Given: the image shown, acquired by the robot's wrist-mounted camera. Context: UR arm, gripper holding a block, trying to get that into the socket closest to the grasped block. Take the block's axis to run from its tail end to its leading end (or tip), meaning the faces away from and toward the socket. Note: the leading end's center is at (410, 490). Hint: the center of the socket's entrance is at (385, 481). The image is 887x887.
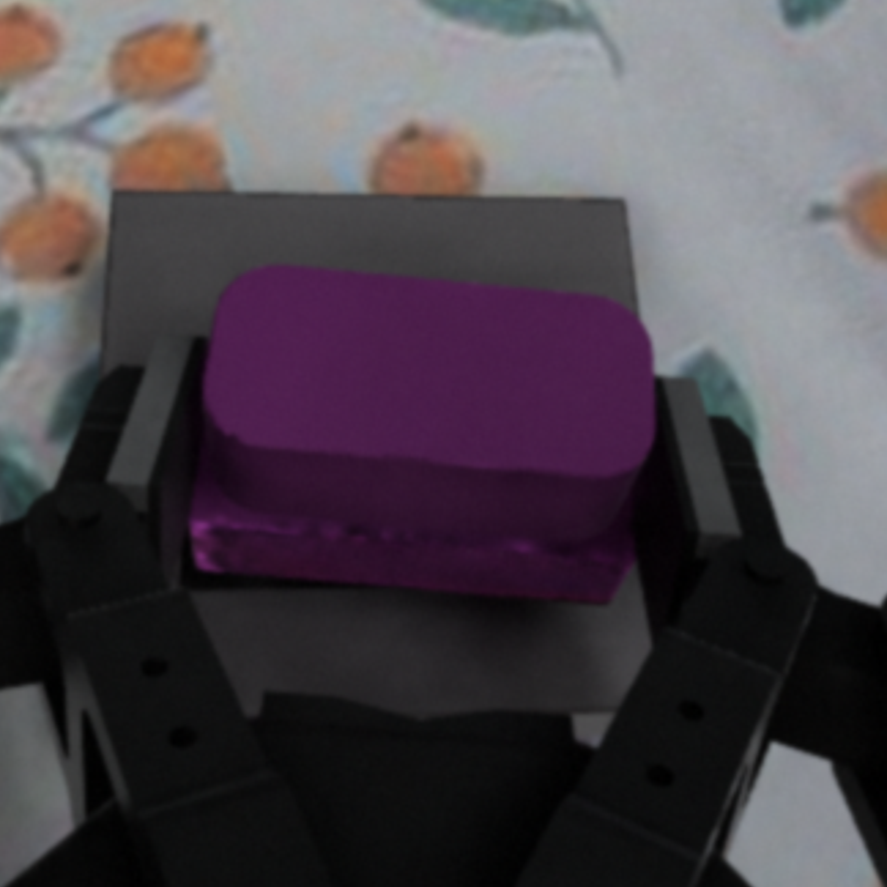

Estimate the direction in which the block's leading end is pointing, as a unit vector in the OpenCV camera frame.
[-0.08, 0.54, 0.84]
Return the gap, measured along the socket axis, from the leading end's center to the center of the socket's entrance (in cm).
0.49 cm
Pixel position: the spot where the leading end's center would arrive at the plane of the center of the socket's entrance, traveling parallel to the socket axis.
(407, 499)
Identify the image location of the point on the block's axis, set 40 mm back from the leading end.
(432, 370)
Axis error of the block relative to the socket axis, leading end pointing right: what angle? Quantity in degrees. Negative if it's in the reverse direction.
3
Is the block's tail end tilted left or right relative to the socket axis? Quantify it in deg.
Left, 3 degrees
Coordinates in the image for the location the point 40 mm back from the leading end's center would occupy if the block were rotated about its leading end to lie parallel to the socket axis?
(440, 399)
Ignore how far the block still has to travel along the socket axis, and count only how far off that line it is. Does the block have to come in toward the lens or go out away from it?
out
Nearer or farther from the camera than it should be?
nearer
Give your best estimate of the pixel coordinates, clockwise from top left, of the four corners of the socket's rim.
(182, 381), (575, 382), (595, 584), (174, 590)
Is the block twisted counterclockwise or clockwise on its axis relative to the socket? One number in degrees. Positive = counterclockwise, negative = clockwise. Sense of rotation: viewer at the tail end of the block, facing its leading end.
-7
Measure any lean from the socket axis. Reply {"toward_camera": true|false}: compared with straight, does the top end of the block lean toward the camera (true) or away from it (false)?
{"toward_camera": false}
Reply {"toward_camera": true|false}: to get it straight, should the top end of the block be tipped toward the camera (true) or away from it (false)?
{"toward_camera": true}
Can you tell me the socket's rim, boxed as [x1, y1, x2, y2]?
[174, 381, 595, 590]
